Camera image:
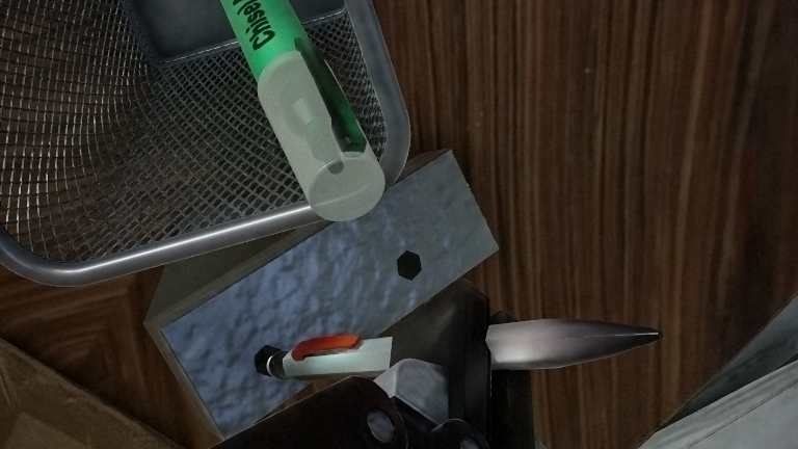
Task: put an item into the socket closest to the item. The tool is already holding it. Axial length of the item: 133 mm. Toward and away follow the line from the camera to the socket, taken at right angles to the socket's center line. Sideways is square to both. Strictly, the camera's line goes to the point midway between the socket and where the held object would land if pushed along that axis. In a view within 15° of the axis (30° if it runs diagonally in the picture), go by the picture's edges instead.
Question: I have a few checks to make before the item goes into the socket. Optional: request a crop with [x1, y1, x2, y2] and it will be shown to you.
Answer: [210, 320, 330, 440]
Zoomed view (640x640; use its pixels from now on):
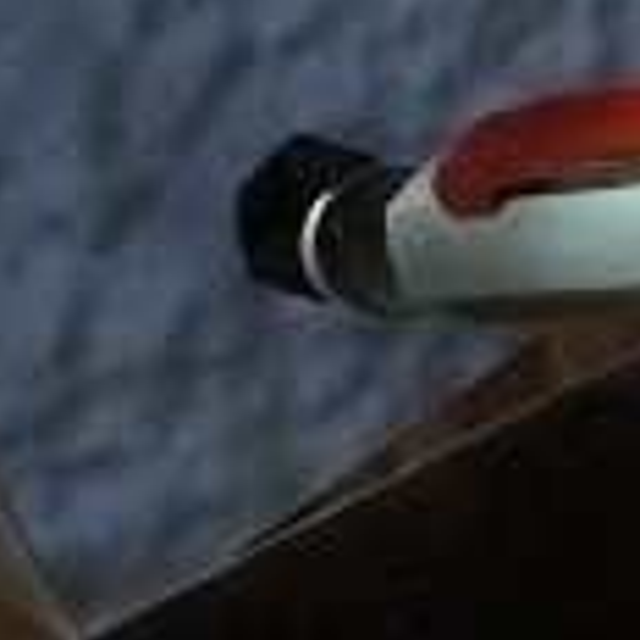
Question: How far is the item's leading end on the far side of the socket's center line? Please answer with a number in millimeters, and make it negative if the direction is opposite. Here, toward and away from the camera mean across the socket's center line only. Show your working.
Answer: Leading end at [353, 245], socket at [313, 218]
Gap along the axis ≈ 10.9 mm
Pushed straight in, it lands at [284, 220]
Its miss has a component of 26.1 px closer to the camera
Scale that way ≈ 17.23 px/mm
Offset = 26.1 / 17.23 = 1.5 mm
Final answer: -1.5
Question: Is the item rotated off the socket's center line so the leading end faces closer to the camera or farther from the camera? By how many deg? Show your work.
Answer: Leading end at [353, 245]
20 mm back along its center line: [533, 231]
If it were straight, that would be at [495, 296]
The difference has a component of 16.8 px farther from the camera
At about 18.87 px/mm, that's 16.8 / 18.87 = 0.9 mm
Its tail end leans asin(0.9 / 20) = 3° that way, so its leading end points closer to the camera
Final answer: Closer, 3 degrees
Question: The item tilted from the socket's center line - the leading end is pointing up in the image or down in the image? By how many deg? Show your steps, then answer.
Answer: Leading end at [353, 245]
20 mm back along its center line: [533, 231]
If it were straight, that would be at [495, 296]
The difference has a component of 74.6 px up in the image
At about 21.05 px/mm, that's 74.6 / 21.05 = 3.5 mm
Its tail end leans asin(3.5 / 20) = 10° that way, so its leading end points down in the image
Final answer: Down, 10 degrees
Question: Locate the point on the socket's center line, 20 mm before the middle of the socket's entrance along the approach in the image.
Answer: [446, 264]
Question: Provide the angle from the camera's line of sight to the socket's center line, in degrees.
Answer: 21 degrees
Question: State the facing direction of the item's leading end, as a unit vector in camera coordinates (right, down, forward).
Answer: [-0.56, 0.17, 0.81]
